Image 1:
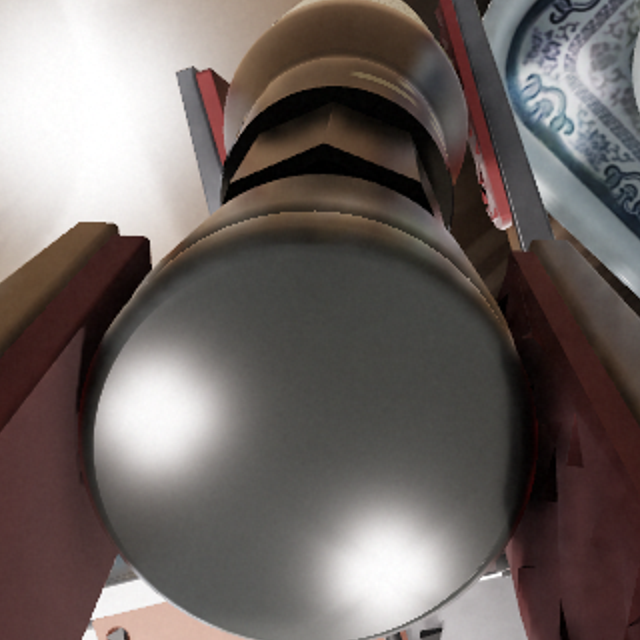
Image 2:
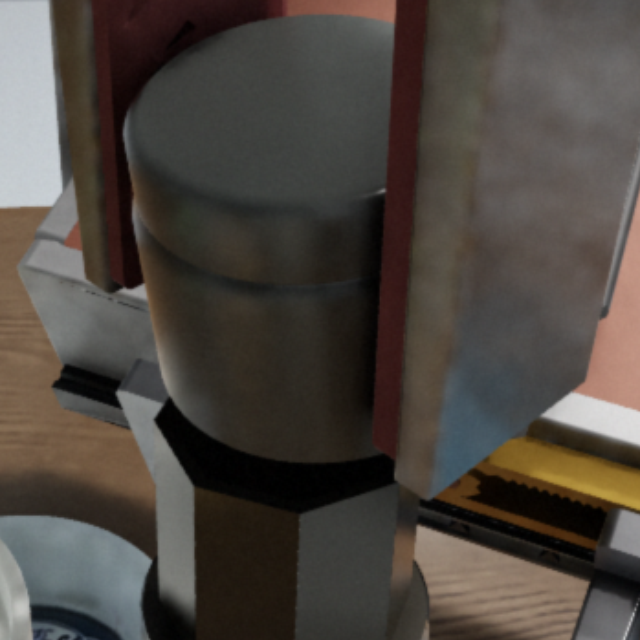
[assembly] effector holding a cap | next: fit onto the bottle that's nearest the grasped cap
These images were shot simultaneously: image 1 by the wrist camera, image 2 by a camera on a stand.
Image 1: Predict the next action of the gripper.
Swing the cap's tail end 8 degrees away from the camera, pivoting on its leading end. Shift the cap 4 mm toward the camera. Then slide it straight on.
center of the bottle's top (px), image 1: (327, 272)
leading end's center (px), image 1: (322, 340)
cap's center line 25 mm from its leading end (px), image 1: (308, 450)
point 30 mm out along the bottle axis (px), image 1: (308, 425)
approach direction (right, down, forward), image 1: [0.01, -0.42, 0.91]
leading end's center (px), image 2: (326, 339)
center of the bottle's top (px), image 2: (291, 417)
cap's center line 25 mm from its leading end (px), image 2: (306, 116)
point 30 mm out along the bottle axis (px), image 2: (299, 139)
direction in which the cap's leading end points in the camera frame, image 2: [0.06, 0.79, 0.61]
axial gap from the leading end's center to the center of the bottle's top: 7 mm
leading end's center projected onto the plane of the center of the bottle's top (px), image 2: (323, 397)
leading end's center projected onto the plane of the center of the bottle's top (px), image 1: (326, 311)

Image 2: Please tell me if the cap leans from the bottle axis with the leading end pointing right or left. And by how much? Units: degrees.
right, 6 degrees

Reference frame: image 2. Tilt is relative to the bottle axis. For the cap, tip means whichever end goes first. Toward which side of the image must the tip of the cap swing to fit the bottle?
Left
